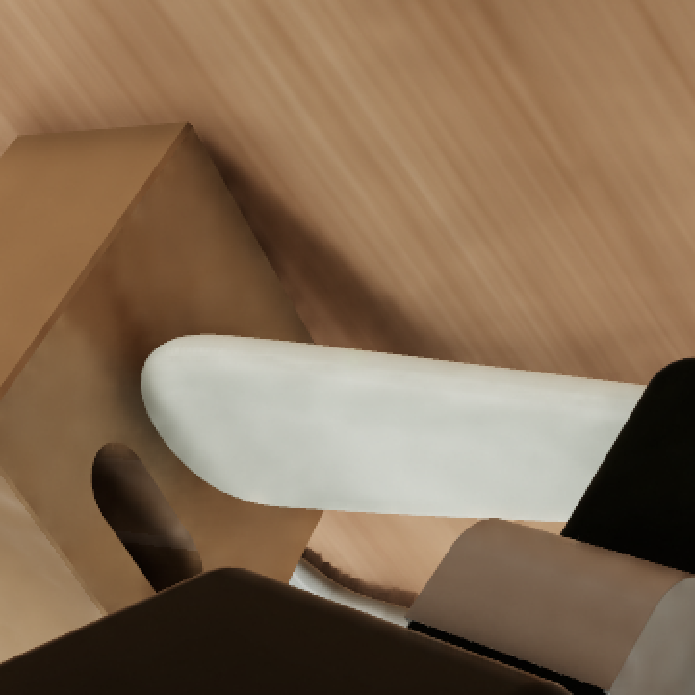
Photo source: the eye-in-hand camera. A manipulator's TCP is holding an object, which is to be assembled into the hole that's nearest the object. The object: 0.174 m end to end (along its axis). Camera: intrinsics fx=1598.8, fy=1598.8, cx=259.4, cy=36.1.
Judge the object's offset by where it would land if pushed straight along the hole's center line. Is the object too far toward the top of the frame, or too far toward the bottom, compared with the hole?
Too far toward the top
